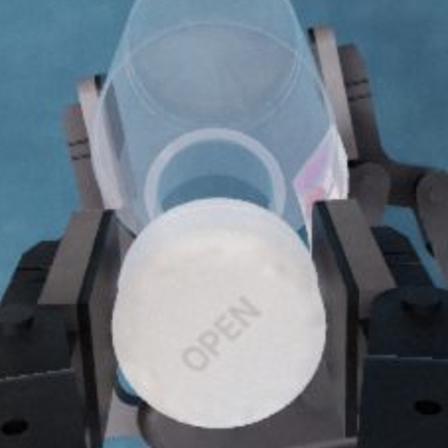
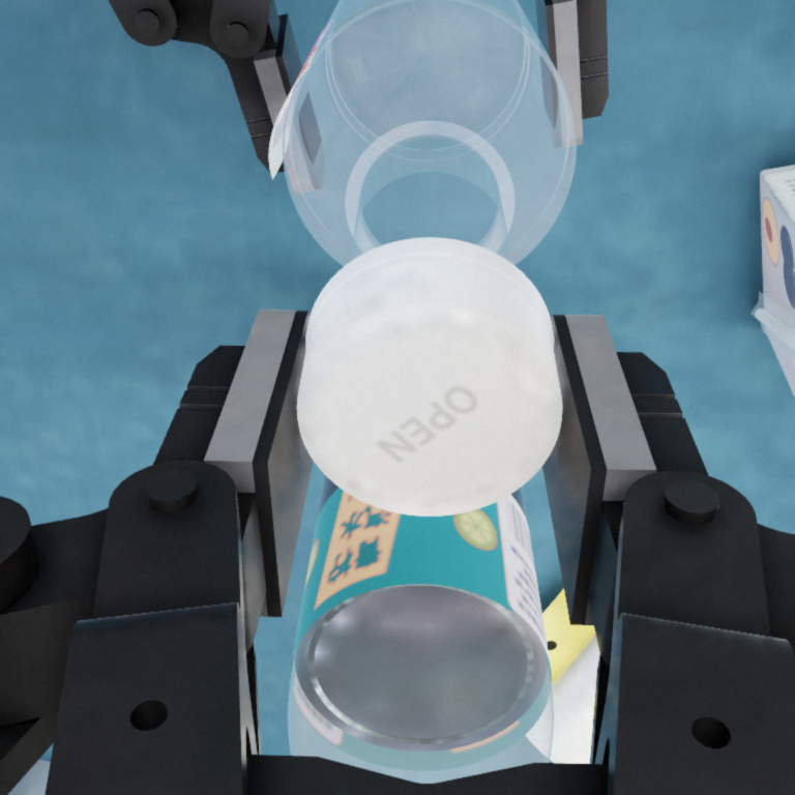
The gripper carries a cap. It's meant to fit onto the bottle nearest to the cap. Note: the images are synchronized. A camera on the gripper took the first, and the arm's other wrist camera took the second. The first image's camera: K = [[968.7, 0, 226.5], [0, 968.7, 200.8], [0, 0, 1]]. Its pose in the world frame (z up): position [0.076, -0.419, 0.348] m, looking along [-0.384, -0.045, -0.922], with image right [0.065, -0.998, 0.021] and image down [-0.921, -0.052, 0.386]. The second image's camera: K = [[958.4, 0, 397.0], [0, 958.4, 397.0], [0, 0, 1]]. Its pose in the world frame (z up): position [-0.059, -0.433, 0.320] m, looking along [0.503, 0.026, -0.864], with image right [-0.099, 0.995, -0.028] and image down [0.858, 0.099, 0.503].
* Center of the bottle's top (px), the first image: (215, 197)
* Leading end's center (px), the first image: (218, 293)
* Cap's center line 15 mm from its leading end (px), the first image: (219, 329)
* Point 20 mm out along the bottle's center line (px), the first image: (216, 237)
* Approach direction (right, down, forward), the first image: [-0.02, -0.39, 0.92]
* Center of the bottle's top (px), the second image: (429, 208)
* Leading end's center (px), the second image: (429, 347)
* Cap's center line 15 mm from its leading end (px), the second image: (429, 414)
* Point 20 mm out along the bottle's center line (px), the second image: (429, 249)
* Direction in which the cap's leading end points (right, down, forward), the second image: [0.03, -0.60, 0.80]
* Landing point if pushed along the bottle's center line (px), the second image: (428, 223)
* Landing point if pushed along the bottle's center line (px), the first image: (215, 185)

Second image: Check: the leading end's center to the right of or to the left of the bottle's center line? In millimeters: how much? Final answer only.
Left, 0.1 mm

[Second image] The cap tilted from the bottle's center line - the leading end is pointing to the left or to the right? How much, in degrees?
0°

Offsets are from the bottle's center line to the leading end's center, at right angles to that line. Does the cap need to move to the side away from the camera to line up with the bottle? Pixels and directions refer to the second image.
No

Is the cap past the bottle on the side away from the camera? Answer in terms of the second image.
Yes

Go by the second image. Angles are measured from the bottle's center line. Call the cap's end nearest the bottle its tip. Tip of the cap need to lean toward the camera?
No

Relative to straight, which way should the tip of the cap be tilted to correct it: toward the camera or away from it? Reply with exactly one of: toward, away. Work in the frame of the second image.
away

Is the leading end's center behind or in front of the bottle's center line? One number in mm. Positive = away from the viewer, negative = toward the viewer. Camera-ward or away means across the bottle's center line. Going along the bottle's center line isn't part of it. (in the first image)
-2.8

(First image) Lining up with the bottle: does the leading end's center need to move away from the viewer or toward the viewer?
Away
